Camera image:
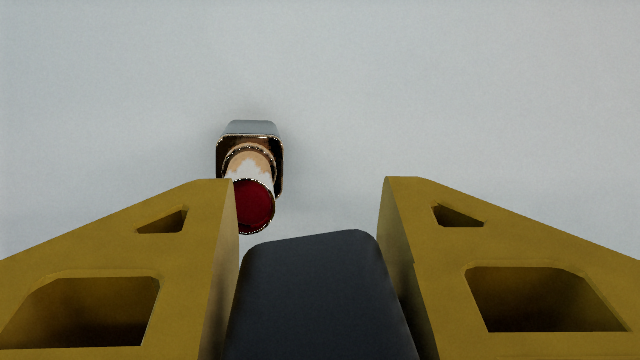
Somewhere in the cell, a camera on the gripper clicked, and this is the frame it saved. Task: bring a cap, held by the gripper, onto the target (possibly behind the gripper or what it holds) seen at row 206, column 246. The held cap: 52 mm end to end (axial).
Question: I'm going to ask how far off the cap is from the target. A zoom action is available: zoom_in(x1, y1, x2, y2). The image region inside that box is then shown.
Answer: zoom_in(130, 80, 410, 360)
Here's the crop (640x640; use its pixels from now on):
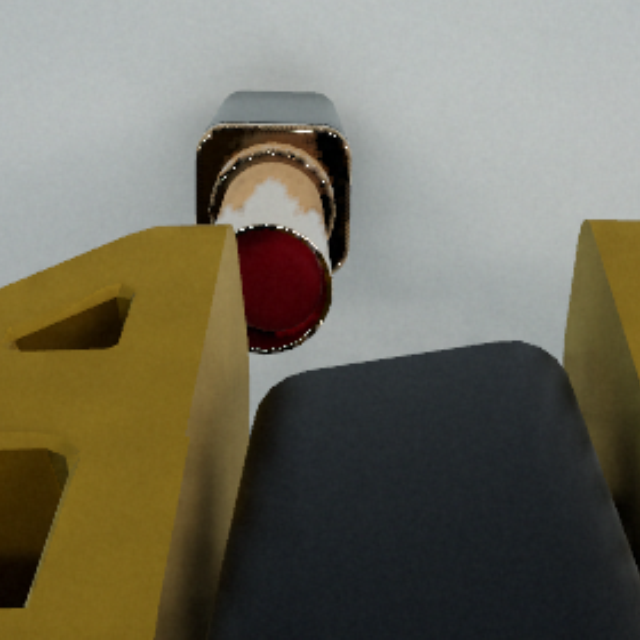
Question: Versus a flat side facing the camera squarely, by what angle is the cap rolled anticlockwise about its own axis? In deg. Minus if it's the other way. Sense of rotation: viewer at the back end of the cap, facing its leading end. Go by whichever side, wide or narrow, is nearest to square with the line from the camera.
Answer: +5
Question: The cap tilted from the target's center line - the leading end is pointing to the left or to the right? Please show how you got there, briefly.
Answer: Leading end at (427, 502)
10 mm back along its center line: (436, 619)
If it were straight, that would be at (452, 596)
The difference has a component of 15.8 px to the left
At about 25.18 px/mm, that's 15.8 / 25.18 = 0.6 mm
Its back end leans asin(0.6 / 10) = 3° that way, so its leading end points to the right
Answer: right
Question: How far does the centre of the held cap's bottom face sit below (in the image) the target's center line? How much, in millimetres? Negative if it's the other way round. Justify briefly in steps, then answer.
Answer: Leading end at (427, 502), target at (265, 289)
Gap along the axis ≈ 31.1 mm
Pushed straight on, it lands at (383, 335)
Its miss has a component of 48.7 px toward the bottom of the picture
Scale that way ≈ 14.2 px/mm
Offset = 48.7 / 14.2 = 3.4 mm
Answer: +3.4
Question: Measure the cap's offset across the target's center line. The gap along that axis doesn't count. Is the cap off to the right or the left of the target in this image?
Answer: The right
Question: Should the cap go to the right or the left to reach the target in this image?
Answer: The left
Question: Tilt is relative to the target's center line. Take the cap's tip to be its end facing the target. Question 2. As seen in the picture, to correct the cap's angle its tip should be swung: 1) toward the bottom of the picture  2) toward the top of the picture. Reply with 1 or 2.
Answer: 1
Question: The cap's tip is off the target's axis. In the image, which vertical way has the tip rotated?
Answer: Up
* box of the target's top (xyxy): [196, 222, 334, 356]
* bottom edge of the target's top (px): (267, 356)
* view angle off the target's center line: 13 degrees
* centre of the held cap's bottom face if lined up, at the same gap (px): (252, 437)
